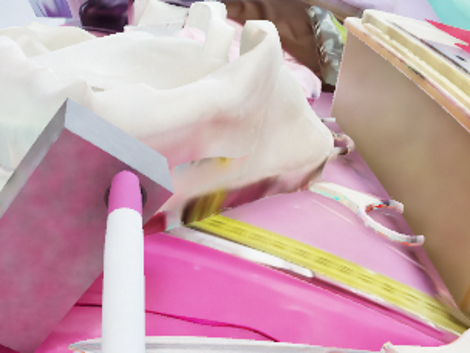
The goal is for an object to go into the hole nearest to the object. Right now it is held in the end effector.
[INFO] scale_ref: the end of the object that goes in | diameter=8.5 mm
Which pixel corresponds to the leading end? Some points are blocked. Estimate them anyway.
x=125, y=176
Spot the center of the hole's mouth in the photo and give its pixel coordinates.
x=125, y=197
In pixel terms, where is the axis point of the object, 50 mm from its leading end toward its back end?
x=123, y=327
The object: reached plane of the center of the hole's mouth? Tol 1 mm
yes
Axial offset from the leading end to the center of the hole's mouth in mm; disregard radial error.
0.6 mm
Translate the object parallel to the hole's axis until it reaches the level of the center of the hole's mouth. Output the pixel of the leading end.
x=125, y=175
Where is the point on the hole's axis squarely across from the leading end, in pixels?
x=125, y=199
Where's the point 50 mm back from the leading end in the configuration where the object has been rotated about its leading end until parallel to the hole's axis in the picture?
x=137, y=288
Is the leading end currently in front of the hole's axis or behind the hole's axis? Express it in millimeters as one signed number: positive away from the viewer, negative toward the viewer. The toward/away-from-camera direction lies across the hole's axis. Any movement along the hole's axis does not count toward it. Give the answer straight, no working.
-7.1
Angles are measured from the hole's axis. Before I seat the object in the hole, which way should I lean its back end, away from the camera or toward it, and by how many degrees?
Toward the camera, by 14 degrees.
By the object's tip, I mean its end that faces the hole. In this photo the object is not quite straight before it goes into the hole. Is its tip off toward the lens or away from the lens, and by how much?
Toward the lens, 14°
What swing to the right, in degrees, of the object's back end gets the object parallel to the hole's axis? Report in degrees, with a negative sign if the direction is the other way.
4
